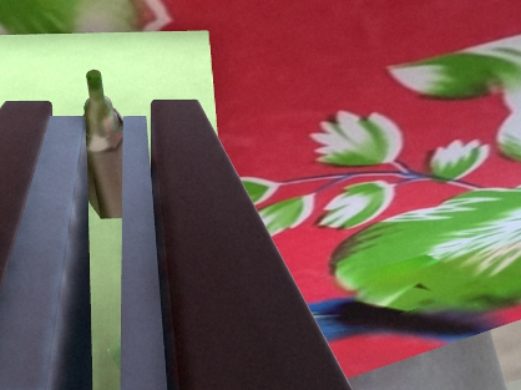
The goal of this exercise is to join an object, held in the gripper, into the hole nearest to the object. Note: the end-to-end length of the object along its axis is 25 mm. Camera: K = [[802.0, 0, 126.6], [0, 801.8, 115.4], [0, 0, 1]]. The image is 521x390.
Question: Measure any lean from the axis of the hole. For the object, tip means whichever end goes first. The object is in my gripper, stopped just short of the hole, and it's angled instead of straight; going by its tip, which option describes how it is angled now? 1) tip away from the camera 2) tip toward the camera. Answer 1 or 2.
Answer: 1
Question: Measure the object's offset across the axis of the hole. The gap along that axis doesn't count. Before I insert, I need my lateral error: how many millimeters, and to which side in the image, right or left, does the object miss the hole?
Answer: 1.0 mm, left
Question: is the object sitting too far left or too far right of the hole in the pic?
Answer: too far left
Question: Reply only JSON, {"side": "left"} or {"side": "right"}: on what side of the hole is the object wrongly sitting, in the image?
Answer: {"side": "left"}
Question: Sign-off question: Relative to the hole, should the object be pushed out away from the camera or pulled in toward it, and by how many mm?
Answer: In toward the camera, 4.9 mm
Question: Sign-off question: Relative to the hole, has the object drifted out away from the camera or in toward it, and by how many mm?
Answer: Out away from the camera, 4.9 mm
